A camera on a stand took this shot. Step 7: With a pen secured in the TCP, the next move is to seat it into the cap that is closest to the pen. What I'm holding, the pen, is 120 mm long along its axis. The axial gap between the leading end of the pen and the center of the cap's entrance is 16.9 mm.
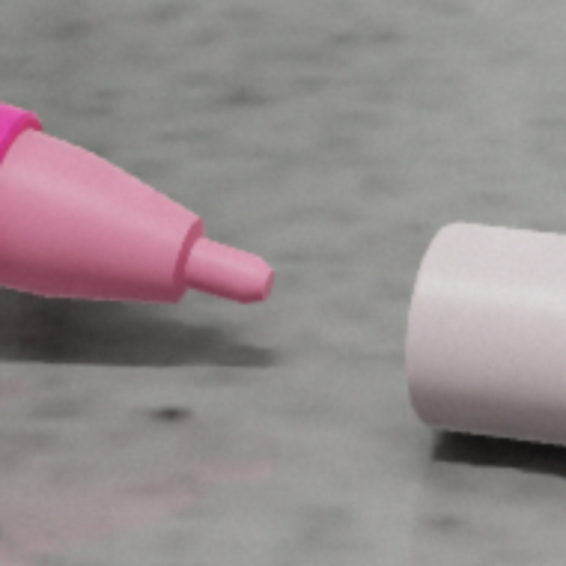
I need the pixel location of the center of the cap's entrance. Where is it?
[441, 324]
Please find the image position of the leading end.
[268, 285]
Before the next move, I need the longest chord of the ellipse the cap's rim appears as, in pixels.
183
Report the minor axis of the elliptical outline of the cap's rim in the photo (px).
60
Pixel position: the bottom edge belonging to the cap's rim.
[430, 416]
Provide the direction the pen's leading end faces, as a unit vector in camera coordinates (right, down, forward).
[0.91, 0.30, -0.27]
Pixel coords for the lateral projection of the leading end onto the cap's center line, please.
[240, 300]
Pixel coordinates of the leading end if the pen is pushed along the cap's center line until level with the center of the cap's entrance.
[468, 310]
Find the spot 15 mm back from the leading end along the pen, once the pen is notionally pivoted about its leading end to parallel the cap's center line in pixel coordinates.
[95, 264]
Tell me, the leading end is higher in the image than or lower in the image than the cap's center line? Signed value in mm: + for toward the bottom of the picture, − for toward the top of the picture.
-1.4
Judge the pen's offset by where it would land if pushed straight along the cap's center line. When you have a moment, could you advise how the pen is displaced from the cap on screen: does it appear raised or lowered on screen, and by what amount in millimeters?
Raised, 1.4 mm
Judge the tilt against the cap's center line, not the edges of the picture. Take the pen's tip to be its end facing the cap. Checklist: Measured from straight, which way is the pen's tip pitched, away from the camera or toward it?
The tip is pitched 6° away from the camera.
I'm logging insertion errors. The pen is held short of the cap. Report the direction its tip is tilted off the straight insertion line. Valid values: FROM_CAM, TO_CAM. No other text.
FROM_CAM
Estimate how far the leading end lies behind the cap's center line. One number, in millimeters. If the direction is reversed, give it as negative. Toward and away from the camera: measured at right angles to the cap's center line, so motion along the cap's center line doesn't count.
6.0
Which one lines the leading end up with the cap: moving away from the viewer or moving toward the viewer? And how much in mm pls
6.0 mm toward
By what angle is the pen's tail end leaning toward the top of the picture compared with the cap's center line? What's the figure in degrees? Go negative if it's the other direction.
10
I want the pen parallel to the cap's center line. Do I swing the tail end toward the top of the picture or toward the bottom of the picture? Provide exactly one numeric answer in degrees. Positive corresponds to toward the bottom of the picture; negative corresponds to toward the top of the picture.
10
